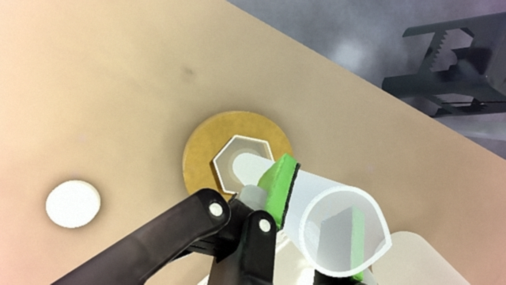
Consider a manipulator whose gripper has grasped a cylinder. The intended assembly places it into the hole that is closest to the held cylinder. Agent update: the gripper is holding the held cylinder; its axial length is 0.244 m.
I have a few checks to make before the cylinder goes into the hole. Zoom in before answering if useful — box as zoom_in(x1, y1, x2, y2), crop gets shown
zoom_in(140, 5, 420, 285)
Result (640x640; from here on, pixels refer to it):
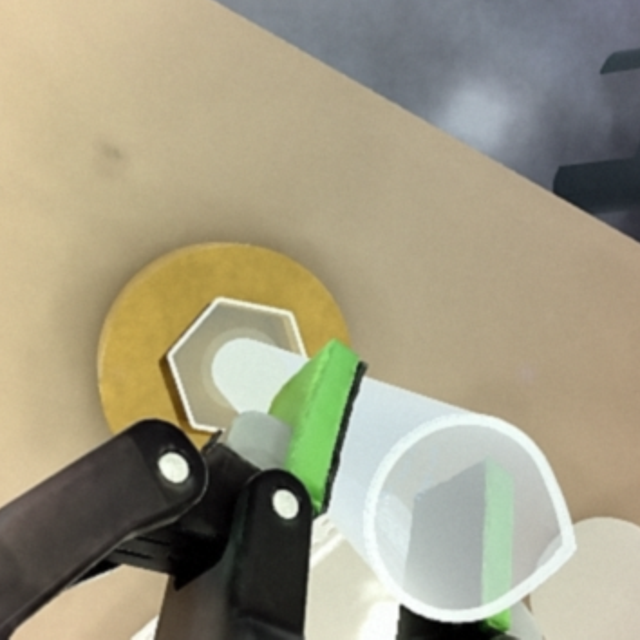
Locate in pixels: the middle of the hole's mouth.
[232, 374]
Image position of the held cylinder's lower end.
[241, 368]
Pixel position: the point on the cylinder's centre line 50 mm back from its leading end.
[257, 379]
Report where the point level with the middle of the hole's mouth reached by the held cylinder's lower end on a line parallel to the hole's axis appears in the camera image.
[238, 365]
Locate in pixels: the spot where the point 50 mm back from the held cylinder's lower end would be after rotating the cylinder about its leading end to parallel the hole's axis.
[268, 391]
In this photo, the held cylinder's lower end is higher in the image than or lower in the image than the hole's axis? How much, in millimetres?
higher, 5 mm
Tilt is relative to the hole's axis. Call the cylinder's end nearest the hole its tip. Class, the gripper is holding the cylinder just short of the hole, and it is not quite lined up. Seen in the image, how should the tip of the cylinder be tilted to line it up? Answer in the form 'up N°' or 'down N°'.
up 6°
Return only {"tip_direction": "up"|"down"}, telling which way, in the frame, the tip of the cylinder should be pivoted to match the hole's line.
{"tip_direction": "up"}
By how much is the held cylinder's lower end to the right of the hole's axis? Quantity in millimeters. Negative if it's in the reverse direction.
+3
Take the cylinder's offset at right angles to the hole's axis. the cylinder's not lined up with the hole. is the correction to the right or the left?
to the left
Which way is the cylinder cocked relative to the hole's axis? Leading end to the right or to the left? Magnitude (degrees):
right, 5°
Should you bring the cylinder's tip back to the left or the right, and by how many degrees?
The left, 5°
